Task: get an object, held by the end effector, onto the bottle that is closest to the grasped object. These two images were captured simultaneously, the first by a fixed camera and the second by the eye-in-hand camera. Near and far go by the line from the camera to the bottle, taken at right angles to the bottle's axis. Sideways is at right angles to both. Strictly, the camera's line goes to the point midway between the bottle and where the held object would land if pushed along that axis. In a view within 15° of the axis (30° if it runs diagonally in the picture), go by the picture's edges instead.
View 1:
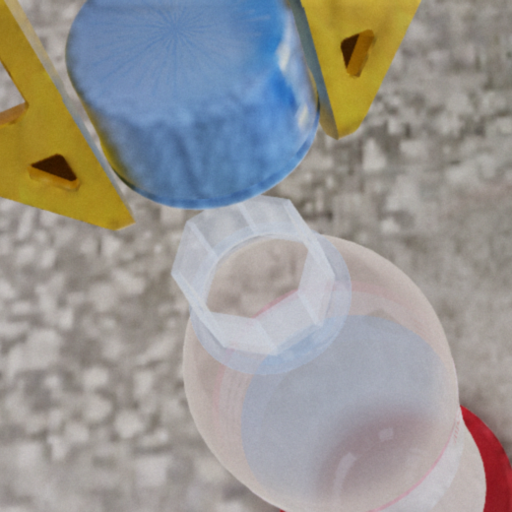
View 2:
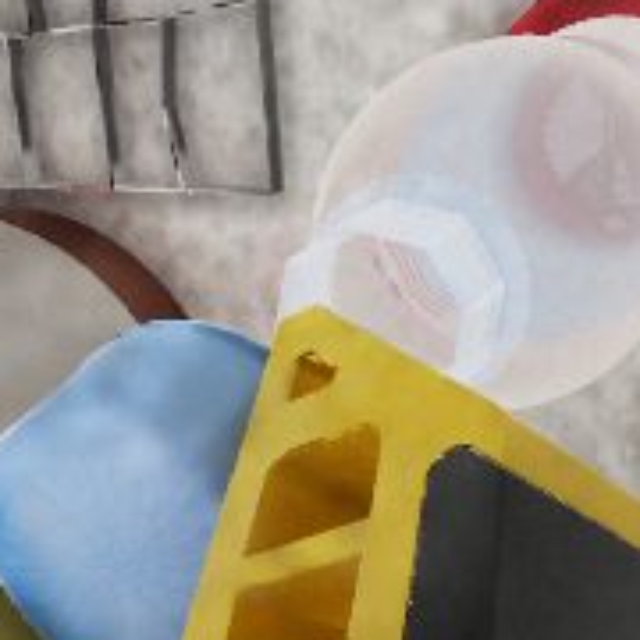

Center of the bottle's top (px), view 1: (244, 256)
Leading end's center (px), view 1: (213, 123)
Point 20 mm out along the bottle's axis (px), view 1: (211, 205)
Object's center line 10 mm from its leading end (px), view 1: (194, 76)
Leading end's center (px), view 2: (213, 463)
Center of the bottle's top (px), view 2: (370, 326)
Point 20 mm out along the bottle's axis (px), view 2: (309, 372)
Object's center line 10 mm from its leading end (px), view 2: (166, 515)
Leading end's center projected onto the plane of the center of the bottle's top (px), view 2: (337, 366)
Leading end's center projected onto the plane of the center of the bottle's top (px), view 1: (270, 227)
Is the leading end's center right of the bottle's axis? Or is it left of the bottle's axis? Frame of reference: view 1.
Right
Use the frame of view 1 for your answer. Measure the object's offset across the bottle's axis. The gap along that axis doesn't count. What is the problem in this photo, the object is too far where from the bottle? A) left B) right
B
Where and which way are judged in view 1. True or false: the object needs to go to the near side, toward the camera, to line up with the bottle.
True
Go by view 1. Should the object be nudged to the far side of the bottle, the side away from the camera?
No
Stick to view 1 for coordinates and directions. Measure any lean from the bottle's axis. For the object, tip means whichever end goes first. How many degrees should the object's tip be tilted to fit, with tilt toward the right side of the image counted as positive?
5.6°
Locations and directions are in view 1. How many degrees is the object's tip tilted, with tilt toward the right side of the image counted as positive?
-5.6°
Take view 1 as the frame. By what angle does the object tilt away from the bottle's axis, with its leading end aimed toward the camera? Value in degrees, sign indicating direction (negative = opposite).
+7.5
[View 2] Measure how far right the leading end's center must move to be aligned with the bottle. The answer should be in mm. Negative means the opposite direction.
+4.3
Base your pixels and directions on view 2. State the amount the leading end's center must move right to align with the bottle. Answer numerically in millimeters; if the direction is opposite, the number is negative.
+4.3
